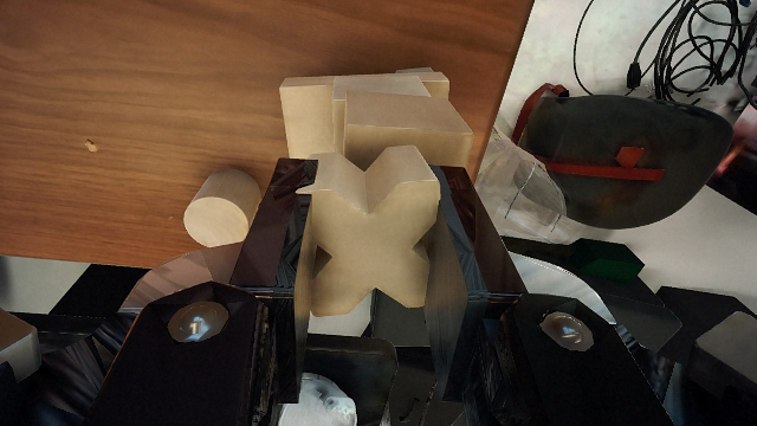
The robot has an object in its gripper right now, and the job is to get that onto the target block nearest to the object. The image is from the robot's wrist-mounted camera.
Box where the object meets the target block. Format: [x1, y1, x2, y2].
[200, 30, 540, 370]
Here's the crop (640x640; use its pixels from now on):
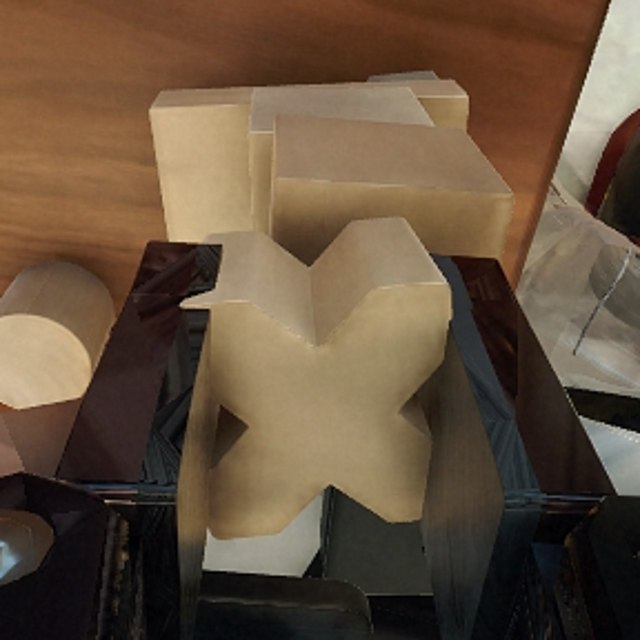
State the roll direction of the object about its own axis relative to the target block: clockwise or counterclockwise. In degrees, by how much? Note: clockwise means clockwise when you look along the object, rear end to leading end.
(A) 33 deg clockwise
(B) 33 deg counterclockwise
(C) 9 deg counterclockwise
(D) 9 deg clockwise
C
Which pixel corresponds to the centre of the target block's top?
(382, 294)
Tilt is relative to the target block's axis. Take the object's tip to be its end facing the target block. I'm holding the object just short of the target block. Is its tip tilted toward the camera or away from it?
Away from the camera.
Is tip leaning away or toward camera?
away
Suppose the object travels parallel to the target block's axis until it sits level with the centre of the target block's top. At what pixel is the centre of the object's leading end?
(312, 300)
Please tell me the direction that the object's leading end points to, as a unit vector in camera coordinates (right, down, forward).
[-0.06, -0.38, 0.92]
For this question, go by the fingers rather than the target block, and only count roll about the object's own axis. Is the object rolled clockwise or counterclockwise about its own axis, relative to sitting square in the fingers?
counterclockwise
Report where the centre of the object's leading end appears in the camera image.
(314, 321)
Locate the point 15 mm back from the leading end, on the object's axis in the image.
(319, 373)
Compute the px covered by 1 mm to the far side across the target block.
7.0
